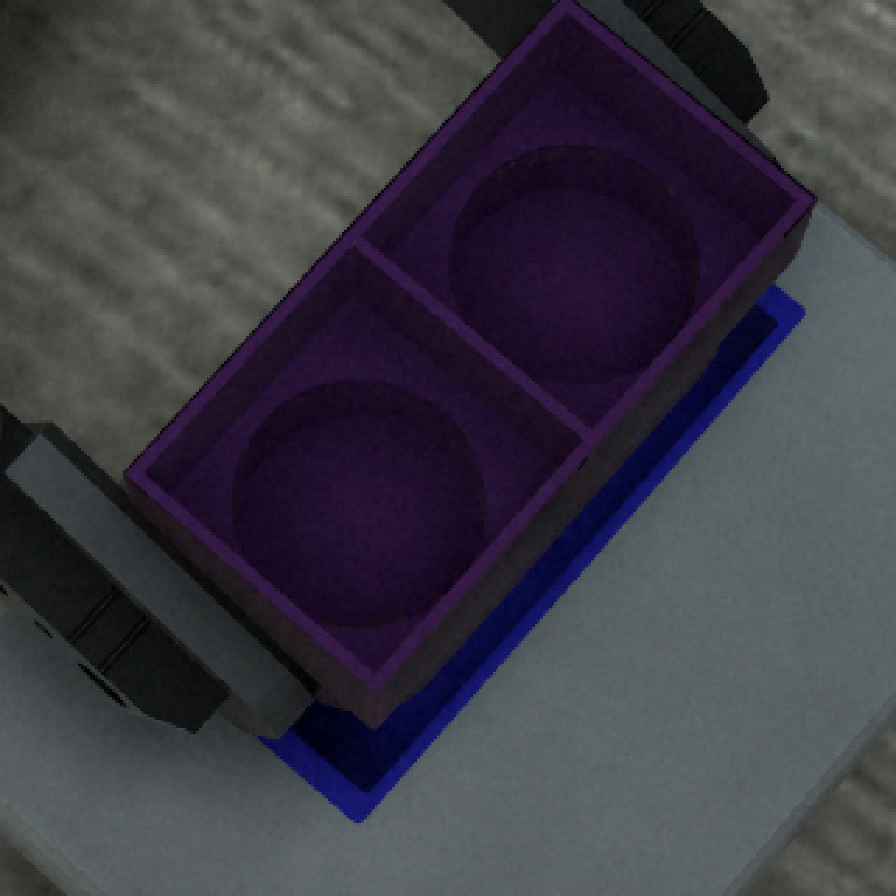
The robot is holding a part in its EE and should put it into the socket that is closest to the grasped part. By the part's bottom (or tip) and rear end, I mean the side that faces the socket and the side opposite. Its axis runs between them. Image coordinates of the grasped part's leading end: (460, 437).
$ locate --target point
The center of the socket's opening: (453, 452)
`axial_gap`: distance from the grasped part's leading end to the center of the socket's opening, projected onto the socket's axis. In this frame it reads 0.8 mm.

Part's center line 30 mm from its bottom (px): (469, 360)
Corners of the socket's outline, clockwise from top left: (535, 123), (780, 323), (367, 796), (121, 583)
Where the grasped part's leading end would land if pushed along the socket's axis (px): (460, 439)
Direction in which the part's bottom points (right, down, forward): [0.02, 0.29, 0.96]
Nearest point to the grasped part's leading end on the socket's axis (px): (453, 450)

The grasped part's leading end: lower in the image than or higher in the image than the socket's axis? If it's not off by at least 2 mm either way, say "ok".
ok

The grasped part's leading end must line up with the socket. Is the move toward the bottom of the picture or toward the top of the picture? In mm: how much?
Down, 1.4 mm
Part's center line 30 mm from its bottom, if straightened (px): (464, 362)
